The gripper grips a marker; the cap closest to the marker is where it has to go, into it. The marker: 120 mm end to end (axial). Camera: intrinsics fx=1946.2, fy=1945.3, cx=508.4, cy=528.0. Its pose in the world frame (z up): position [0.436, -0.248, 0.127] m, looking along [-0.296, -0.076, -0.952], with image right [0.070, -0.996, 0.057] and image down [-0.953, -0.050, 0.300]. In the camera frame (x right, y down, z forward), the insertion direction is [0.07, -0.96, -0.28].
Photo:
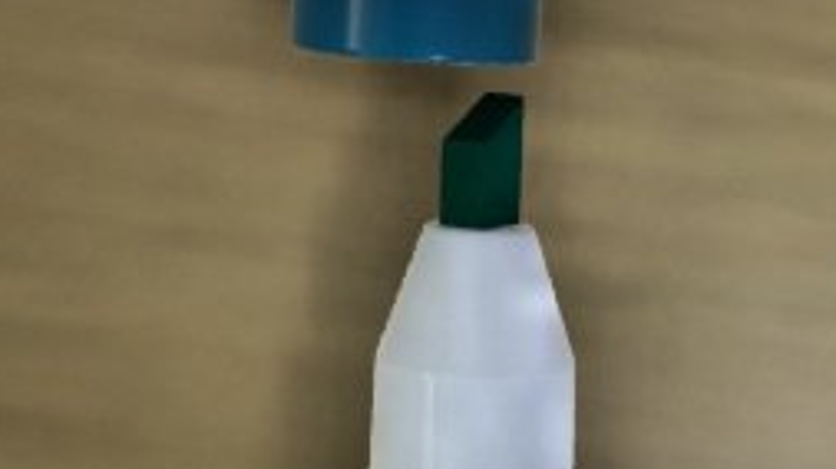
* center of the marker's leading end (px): (492, 94)
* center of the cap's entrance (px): (414, 55)
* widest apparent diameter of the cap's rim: 219 px
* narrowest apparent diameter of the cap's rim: 12 px
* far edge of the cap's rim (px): (416, 49)
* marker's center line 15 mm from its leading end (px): (483, 346)
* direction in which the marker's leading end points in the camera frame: [0.04, -0.96, -0.28]
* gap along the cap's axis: 1.8 mm
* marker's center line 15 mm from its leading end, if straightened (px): (475, 346)
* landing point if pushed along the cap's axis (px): (494, 62)

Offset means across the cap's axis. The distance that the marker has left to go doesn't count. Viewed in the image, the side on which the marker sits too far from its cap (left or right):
Right

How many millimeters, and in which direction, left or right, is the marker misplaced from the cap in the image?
4.7 mm, right

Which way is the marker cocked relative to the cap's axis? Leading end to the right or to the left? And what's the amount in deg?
2° left

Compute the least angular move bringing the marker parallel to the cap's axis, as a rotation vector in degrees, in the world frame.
[0, 0, -2]

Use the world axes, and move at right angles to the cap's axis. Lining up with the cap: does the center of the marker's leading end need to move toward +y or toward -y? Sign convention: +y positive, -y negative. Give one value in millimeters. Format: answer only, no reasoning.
+4.7

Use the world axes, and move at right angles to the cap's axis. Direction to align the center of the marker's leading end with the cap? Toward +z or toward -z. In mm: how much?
Can't tell exactly from this view: somewhere between 12.0 mm -z and 3.0 mm +z. I'd look again from closer, or from another side.

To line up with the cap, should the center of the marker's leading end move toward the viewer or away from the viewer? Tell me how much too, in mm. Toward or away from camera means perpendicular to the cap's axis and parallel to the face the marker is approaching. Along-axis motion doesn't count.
Hard to tell from this view: somewhere between 2.0 mm toward and 13.0 mm away. A closer look or another angle would help.
